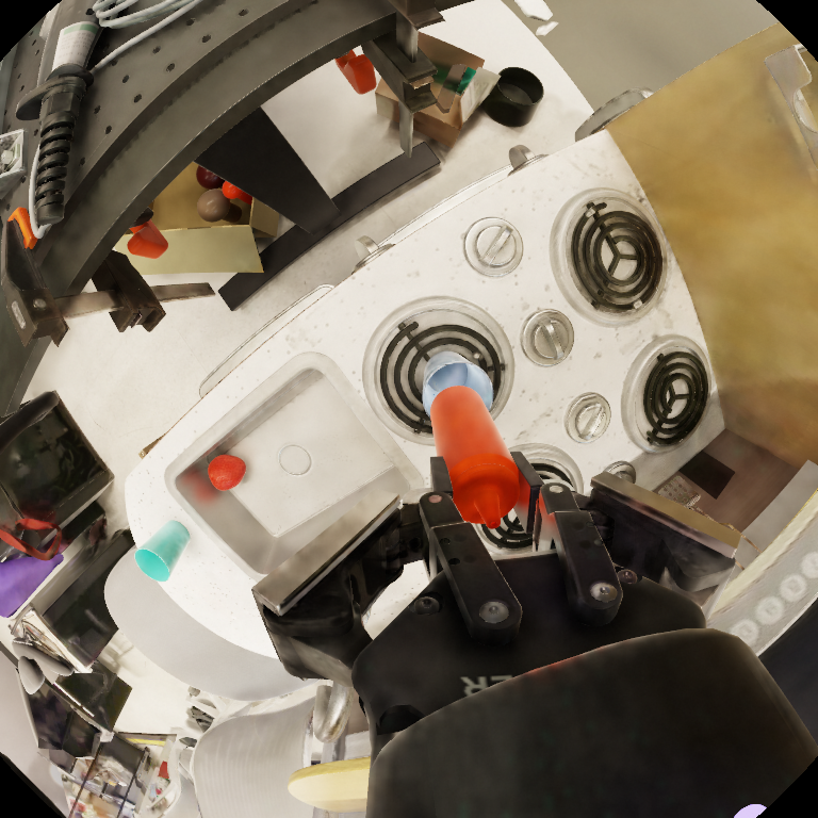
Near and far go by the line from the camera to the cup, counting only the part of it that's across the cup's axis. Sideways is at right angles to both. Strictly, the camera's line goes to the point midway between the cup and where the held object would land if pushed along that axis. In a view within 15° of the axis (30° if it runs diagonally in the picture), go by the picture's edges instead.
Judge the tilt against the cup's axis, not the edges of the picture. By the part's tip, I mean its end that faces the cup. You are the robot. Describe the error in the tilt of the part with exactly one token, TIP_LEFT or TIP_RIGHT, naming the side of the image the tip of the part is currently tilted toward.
TIP_RIGHT
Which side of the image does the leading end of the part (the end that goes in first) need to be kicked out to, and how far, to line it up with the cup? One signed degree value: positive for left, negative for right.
4°
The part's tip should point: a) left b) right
a
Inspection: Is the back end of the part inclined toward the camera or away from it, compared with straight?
The back end is inclined 4° away from the camera.
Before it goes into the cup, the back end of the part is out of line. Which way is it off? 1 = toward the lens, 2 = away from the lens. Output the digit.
2
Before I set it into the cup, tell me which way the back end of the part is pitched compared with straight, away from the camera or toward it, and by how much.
Away from the camera by 4°
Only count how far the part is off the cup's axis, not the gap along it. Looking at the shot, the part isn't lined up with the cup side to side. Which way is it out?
Left
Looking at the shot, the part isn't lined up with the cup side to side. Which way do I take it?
Right
